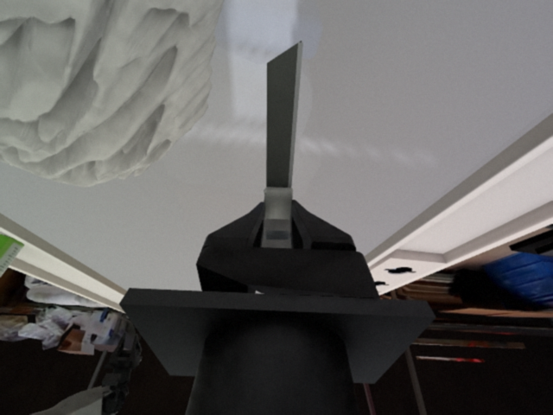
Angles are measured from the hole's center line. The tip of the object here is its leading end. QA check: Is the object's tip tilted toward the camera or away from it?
The tip is tilted 20° toward the camera.
